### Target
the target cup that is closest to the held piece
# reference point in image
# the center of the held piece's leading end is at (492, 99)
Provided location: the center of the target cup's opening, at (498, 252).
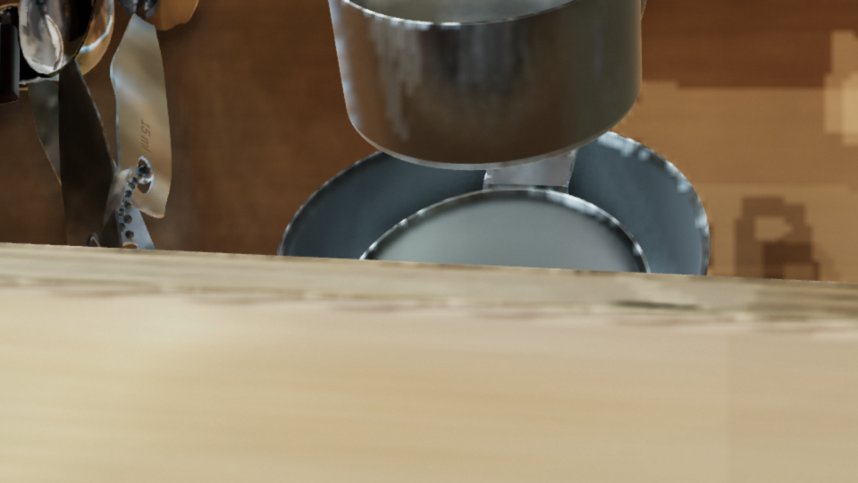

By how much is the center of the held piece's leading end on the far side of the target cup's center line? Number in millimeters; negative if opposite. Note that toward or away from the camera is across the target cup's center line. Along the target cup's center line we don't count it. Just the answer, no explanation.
-6.1
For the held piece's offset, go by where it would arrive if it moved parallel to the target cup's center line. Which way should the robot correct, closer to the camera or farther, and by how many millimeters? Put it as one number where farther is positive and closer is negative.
+6.1 mm
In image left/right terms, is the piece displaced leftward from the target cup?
No
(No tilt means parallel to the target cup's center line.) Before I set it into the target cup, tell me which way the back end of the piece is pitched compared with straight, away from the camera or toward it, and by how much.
Away from the camera by 5°
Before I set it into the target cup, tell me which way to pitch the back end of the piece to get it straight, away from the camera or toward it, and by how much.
Toward the camera by 5°
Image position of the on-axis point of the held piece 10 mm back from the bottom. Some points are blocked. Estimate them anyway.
(487, 50)
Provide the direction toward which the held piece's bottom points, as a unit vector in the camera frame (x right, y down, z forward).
[0.08, 0.83, 0.55]
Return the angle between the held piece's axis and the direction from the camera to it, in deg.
60
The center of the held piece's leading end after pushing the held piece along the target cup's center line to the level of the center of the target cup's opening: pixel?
(507, 271)
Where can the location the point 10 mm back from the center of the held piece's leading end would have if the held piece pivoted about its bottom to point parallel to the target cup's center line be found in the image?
(488, 52)
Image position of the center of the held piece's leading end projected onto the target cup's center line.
(483, 80)
